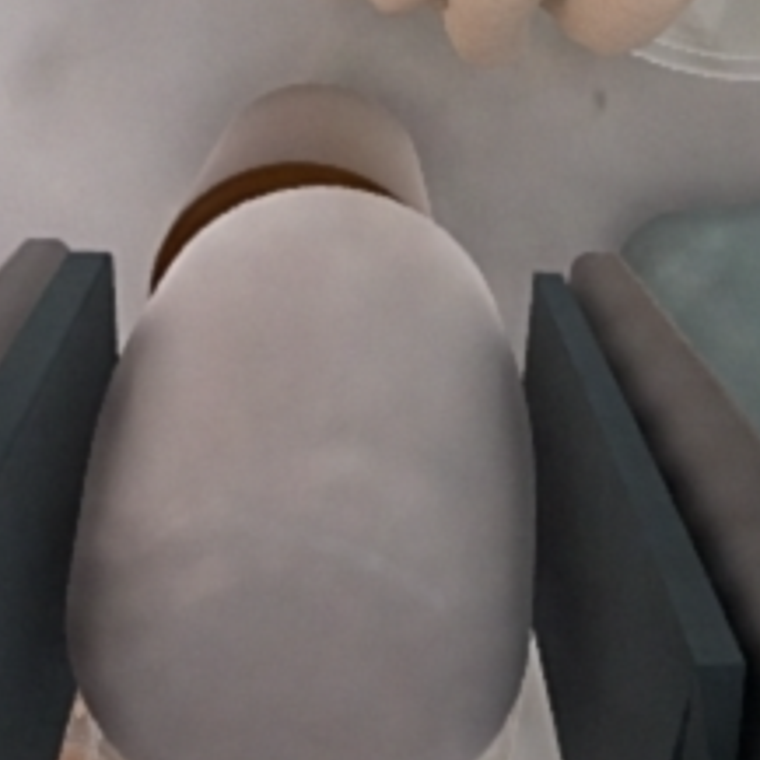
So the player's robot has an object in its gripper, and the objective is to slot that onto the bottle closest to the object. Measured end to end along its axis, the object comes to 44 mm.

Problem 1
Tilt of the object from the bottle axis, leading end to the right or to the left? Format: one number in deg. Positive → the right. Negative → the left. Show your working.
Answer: Leading end at [324, 360]
30 mm back along its center line: [305, 553]
If it were straight, that would be at [319, 555]
The difference has a component of 14.8 px to the left
At about 17.08 px/mm, that's 14.8 / 17.08 = 0.9 mm
Its rear end leans asin(0.9 / 30) = 2° that way, so its leading end points to the right
So: 2
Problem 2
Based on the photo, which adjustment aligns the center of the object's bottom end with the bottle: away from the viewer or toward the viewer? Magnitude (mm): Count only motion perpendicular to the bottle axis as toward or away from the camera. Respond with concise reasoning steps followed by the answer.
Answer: Leading end at [324, 360], bottle at [299, 319]
Gap along the axis ≈ 23.6 mm
Pushed straight on, it lands at [326, 272]
Its miss has a component of 48.7 px toward the viewer
Scale that way ≈ 9.28 px/mm
Offset = 48.7 / 9.28 = 5.2 mm
So: 5.2 mm away
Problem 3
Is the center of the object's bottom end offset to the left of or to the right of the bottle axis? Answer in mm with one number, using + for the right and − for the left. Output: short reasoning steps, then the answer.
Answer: Leading end at [324, 360], bottle at [299, 319]
Gap along the axis ≈ 23.6 mm
Pushed straight on, it lands at [326, 272]
Its miss has a component of 23.8 px to the right
Scale that way ≈ 9.83 px/mm
Offset = 23.8 / 9.83 = 2.4 mm
So: 2.4
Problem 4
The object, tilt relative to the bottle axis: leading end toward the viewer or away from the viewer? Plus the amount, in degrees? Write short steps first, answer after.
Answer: Leading end at [324, 360]
30 mm back along its center line: [305, 553]
If it were straight, that would be at [319, 555]
The difference has a component of 1.2 px toward the viewer
At about 14.45 px/mm, that's 1.2 / 14.45 = 0.1 mm
Its rear end leans asin(0.1 / 30) = 0° that way
So: 0°
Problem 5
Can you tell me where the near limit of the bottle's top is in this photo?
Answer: [306, 176]
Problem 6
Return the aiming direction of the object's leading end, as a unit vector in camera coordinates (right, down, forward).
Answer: [0.03, -0.39, 0.92]
